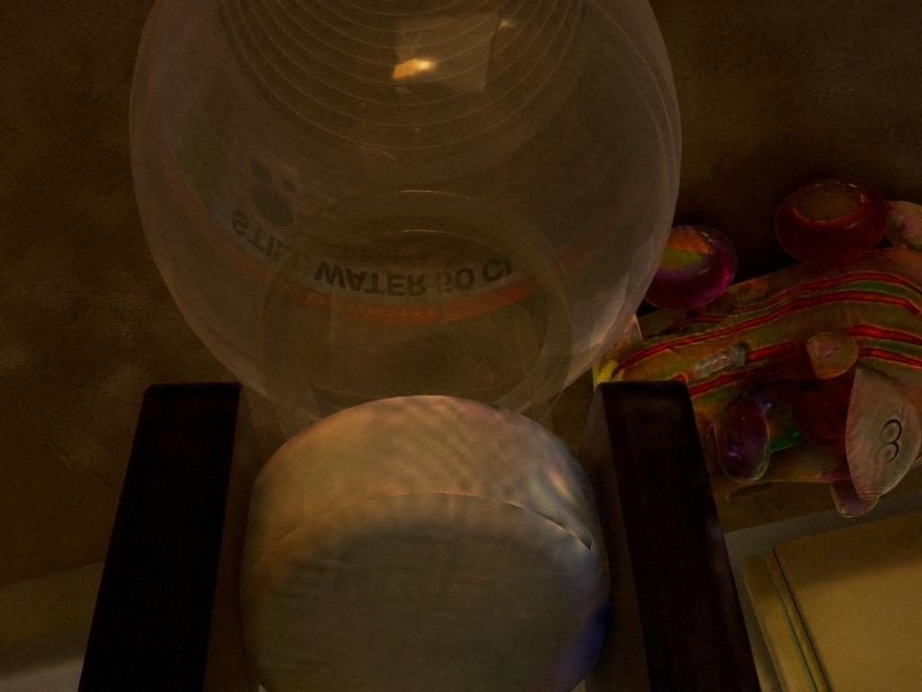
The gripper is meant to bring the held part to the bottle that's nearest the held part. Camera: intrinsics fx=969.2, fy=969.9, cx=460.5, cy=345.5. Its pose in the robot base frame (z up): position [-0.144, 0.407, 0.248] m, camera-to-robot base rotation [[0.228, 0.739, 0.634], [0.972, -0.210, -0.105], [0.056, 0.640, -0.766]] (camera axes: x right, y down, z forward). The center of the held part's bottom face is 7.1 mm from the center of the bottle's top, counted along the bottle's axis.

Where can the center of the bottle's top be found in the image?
[417, 429]
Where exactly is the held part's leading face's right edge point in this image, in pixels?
[599, 524]
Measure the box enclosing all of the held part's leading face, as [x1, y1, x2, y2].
[243, 393, 599, 643]
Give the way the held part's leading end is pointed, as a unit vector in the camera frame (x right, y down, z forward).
[-0.06, -0.58, 0.81]
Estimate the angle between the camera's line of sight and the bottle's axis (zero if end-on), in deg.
45
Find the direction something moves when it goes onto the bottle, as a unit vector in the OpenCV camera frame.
[-0.06, -0.64, 0.77]
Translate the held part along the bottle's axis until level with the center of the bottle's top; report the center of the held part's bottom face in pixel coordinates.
[420, 468]
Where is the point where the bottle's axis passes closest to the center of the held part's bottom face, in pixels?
[419, 492]
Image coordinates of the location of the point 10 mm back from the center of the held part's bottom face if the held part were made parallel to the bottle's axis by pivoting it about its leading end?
[426, 638]
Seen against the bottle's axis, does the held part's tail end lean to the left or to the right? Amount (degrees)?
0°
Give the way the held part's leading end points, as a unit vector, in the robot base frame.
[0.07, -0.02, -1.00]
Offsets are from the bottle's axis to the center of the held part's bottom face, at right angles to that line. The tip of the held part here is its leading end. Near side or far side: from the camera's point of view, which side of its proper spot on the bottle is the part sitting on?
Far side
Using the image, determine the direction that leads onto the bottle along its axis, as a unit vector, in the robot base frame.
[0.00, 0.00, -1.00]
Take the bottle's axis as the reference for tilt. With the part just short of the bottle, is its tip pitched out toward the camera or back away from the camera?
Back away from the camera
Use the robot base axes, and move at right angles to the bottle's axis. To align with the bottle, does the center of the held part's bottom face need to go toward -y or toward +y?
+y
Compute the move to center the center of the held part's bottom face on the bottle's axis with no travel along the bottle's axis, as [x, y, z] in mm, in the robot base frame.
[-4.7, 1.0, 0.0]
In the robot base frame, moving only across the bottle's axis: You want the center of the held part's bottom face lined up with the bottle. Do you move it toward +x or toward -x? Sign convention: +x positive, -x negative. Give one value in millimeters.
-5
